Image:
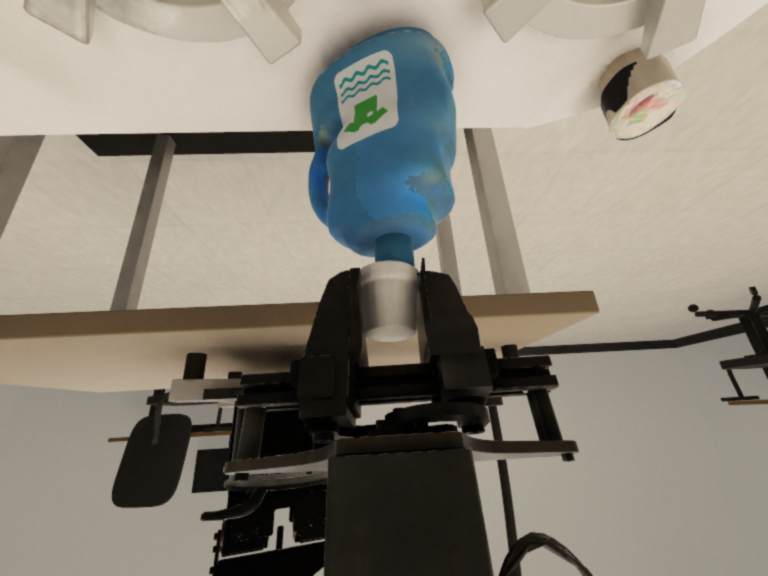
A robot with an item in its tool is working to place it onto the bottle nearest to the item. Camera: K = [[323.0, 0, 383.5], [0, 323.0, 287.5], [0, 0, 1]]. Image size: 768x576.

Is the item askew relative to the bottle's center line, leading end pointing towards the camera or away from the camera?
away

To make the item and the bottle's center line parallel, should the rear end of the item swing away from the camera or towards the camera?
away

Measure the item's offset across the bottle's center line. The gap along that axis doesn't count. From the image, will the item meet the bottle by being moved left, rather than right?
No

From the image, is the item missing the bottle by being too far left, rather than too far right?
Yes

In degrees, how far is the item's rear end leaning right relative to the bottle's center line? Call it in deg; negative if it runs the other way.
-1

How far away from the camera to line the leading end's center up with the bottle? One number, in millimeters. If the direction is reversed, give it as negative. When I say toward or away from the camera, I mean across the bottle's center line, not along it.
-1.5

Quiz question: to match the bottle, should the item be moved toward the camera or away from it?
Toward it
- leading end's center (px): [387, 276]
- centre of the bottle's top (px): [395, 270]
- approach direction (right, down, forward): [-0.06, -0.93, 0.37]
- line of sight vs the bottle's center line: 65°
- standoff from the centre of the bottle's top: 1.7 mm
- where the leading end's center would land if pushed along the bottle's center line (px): [387, 272]
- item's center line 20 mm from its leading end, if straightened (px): [390, 325]
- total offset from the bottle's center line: 3.5 mm
